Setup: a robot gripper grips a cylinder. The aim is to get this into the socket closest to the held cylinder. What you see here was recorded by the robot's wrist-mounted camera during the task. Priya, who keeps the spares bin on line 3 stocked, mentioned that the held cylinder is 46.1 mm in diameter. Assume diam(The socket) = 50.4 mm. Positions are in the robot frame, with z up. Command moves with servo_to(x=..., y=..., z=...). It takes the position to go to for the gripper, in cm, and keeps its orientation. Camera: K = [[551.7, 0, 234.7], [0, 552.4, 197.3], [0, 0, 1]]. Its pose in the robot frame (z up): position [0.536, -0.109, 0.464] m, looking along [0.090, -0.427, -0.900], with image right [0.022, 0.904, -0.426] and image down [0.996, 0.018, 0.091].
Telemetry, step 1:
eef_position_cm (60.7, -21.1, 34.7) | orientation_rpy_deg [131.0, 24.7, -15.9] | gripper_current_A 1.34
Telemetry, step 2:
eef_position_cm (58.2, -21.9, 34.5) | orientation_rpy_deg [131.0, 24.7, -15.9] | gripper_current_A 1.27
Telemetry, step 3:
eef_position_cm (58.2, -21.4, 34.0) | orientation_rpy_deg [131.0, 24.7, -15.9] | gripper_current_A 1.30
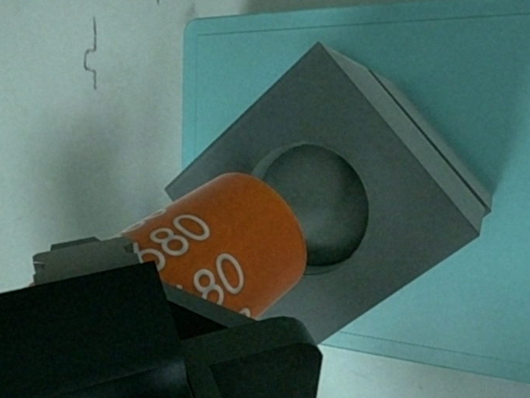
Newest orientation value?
[131.0, 24.7, -15.9]
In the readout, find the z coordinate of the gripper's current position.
34.0 cm
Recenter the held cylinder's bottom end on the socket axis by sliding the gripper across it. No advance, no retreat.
servo_to(x=57.7, y=-20.5, z=34.0)
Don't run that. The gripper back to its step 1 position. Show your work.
Now at (58.2, -21.4, 34.0)
Move by (2.5, 0.3, 0.7)
x: 58.2 + 2.5 = 60.7
y: -21.4 + 0.3 = -21.1
z: 34.0 + 0.7 = 34.7
So: servo_to(x=60.7, y=-21.1, z=34.7)
